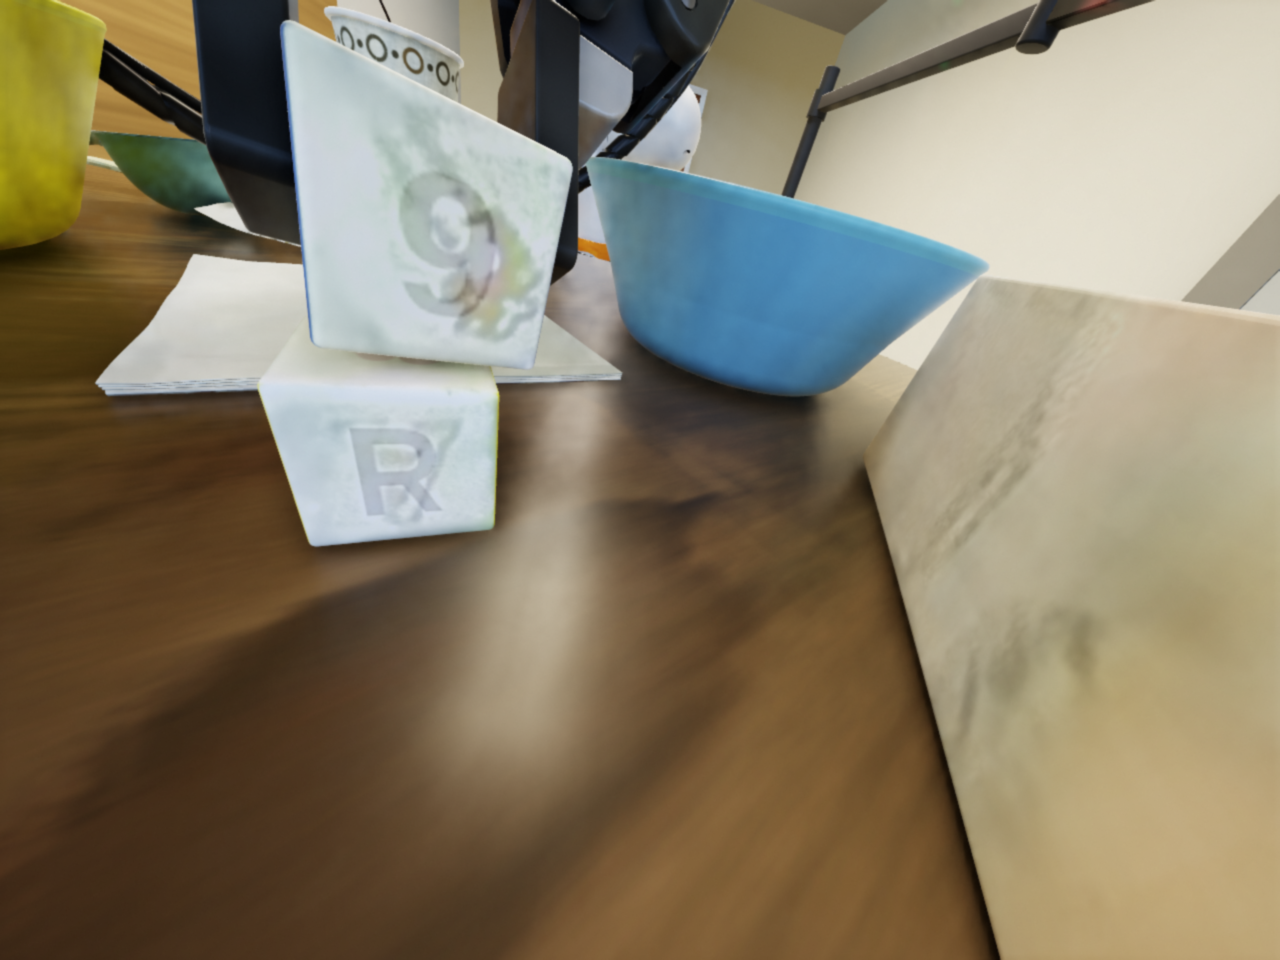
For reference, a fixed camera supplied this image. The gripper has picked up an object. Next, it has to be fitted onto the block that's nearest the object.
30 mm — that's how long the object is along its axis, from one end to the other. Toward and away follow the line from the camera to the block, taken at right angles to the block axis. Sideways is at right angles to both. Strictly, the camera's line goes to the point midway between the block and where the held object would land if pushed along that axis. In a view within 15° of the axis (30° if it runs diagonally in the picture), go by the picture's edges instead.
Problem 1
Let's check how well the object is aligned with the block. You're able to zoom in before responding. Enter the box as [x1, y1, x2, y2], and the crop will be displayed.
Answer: [90, 20, 640, 570]
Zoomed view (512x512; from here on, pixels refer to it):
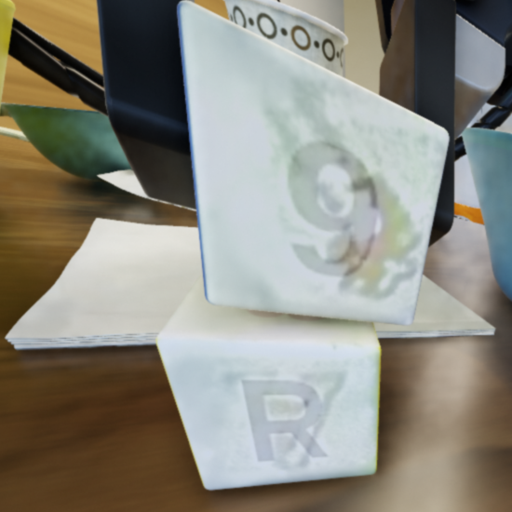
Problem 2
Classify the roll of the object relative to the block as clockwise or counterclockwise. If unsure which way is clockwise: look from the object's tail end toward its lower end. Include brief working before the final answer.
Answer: Across its lower end, its midline runs from (202, 271) to (387, 299)
Matched to the block, that would run from (203, 266) to (390, 304)
So it's rolled about 11° counterclockwise
Answer: counterclockwise
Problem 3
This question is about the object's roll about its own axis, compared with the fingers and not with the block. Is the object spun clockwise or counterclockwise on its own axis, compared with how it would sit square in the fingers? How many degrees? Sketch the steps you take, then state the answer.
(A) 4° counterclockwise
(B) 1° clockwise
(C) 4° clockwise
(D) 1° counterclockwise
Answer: Across its lower end, its midline runs from (202, 271) to (387, 299)
Square in the fingers, that would run from (202, 269) to (388, 300)
So it's rolled about 4° counterclockwise
Answer: A
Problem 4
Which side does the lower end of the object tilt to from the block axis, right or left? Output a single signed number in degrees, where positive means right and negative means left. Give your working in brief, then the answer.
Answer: Lower end at (307, 287)
30 mm back along its center line: (317, 80)
If it were straight, that would be at (286, 68)
The difference has a component of 32.4 px right
At about 8.47 px/mm, that's 32.4 / 8.47 = 3.8 mm
Its tail end leans asin(3.8 / 30) = 7° that way, so its lower end points left
Answer: -7
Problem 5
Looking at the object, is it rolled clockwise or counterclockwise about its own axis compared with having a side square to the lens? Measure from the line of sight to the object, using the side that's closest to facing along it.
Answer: counterclockwise
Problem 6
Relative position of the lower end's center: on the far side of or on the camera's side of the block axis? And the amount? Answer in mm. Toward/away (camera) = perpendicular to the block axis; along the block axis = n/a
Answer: 3.6 mm to the far side
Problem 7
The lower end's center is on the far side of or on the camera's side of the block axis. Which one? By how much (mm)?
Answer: 3.6 mm to the far side
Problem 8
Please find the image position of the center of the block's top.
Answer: (284, 307)
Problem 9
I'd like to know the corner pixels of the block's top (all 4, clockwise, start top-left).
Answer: (197, 272), (364, 288), (381, 346), (147, 339)
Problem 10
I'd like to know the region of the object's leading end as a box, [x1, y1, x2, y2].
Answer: [199, 244, 414, 329]
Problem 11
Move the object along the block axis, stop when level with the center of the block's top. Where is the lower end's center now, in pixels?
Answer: (309, 301)
